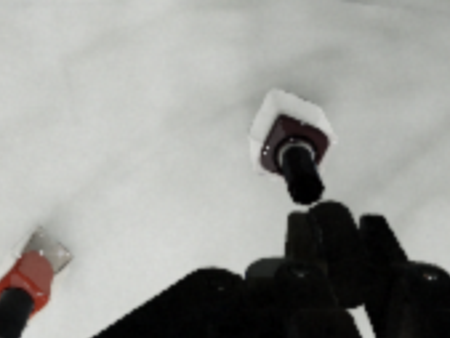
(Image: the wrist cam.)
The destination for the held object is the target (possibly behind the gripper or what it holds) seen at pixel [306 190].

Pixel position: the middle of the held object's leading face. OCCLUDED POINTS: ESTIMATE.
(327, 224)

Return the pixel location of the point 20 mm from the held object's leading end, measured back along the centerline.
(337, 257)

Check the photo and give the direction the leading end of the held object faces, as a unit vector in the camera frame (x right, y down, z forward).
[-0.02, -0.44, 0.90]

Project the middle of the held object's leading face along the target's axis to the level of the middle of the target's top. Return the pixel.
(317, 195)

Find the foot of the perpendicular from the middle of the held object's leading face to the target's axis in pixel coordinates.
(315, 218)

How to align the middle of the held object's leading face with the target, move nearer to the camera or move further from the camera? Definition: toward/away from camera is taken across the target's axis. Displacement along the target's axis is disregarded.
Nearer

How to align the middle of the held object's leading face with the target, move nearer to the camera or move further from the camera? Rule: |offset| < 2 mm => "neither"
Nearer
